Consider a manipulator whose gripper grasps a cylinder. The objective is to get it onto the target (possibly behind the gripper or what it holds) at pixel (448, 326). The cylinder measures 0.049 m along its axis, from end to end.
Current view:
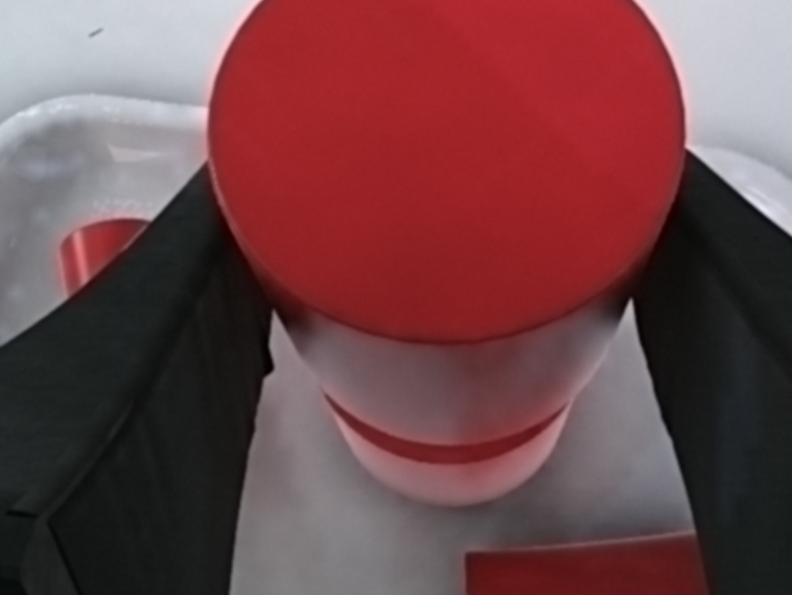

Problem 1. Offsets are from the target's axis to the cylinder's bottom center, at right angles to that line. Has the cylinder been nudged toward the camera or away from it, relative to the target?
Toward it
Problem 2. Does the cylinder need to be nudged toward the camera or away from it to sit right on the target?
Away from it
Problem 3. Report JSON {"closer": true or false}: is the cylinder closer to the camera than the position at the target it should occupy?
{"closer": true}
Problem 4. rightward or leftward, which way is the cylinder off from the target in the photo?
rightward
